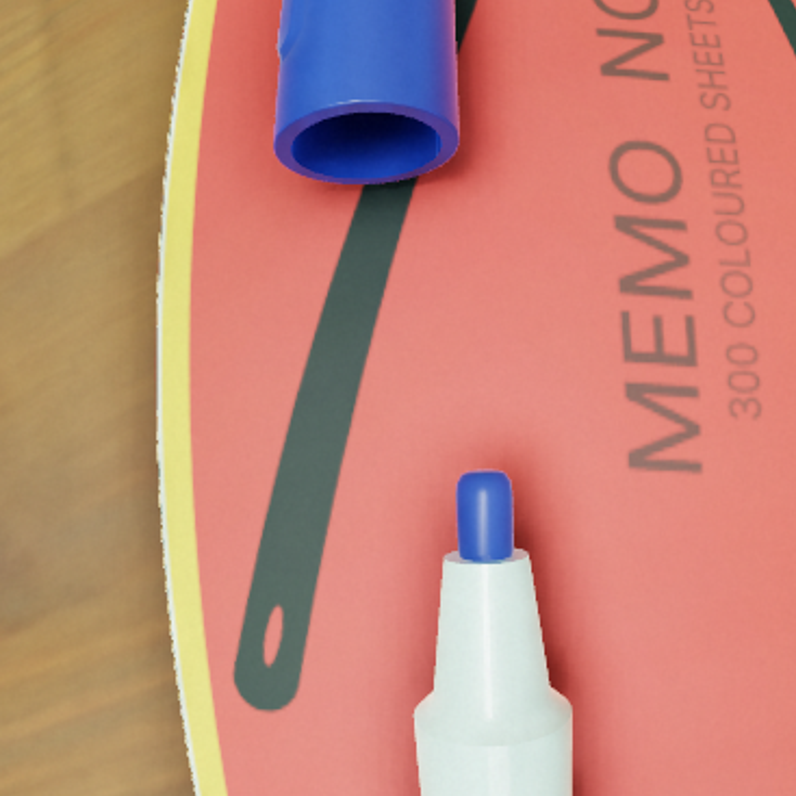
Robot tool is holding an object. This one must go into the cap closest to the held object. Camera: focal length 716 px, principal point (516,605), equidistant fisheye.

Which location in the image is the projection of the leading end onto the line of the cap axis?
(373,478)

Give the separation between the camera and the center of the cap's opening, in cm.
6.2 cm

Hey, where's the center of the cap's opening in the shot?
(366,148)

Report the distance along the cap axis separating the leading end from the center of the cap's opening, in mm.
27.6

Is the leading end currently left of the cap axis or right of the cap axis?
Right

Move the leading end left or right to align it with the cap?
Left

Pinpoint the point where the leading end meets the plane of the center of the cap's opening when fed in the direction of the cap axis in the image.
(469,114)

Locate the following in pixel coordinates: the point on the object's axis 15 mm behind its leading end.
(490,673)

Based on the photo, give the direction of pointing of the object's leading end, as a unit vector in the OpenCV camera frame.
[-0.03, -0.96, -0.28]

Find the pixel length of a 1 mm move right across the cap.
12.3

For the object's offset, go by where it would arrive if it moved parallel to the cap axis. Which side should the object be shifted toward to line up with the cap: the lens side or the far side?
the far side

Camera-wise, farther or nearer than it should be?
Nearer

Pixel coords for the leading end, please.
(483,470)

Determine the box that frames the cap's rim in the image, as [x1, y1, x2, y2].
[290, 112, 440, 178]

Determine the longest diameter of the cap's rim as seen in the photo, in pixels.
150

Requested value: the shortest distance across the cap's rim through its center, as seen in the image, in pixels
66

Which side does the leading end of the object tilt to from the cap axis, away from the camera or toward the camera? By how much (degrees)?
7° toward

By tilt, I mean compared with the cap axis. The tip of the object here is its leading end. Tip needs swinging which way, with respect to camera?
Away from the camera.
